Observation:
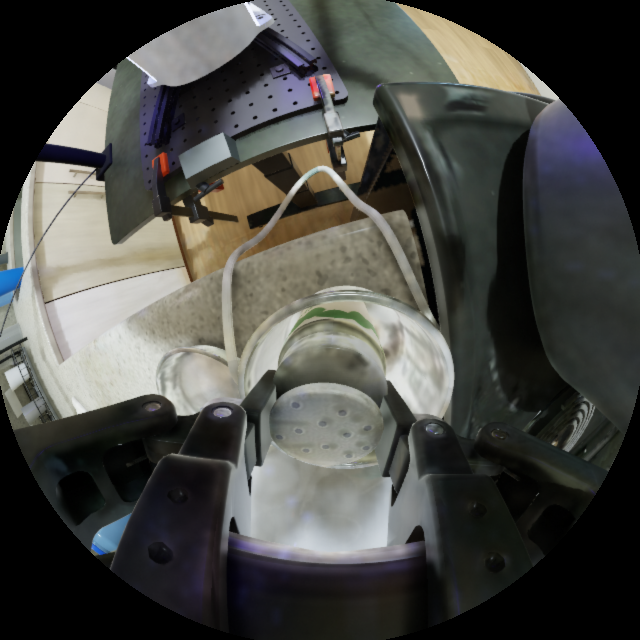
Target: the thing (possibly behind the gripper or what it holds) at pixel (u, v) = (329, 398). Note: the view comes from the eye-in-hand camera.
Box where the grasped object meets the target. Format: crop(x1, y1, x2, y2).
crop(240, 310, 450, 520)
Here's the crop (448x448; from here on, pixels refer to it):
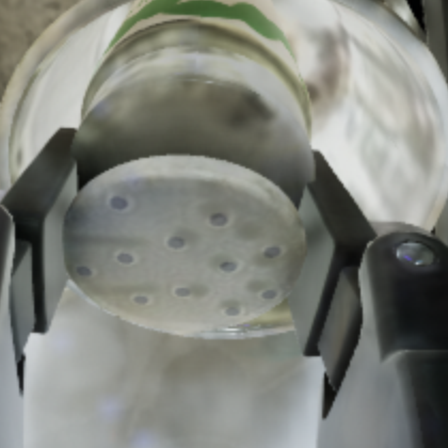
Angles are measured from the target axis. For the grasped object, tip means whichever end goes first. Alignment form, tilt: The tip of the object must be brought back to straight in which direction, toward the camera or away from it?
The tip must be brought back 3° away from the camera.
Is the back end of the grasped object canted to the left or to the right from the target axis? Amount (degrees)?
right, 1°
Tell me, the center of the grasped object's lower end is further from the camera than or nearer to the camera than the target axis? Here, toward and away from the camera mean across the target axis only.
further
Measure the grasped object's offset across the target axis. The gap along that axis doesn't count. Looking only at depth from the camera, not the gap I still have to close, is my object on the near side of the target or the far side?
It's on the far side.
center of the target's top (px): (190, 189)
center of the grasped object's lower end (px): (183, 246)
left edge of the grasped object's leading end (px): (65, 232)
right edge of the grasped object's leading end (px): (301, 250)
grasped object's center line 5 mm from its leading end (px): (181, 268)
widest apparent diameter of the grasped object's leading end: 238 px
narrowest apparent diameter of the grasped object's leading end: 160 px
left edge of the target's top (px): (66, 174)
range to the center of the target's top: 7.9 cm
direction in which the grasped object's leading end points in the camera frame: [0.07, -0.35, 0.93]
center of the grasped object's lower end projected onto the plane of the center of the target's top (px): (185, 225)
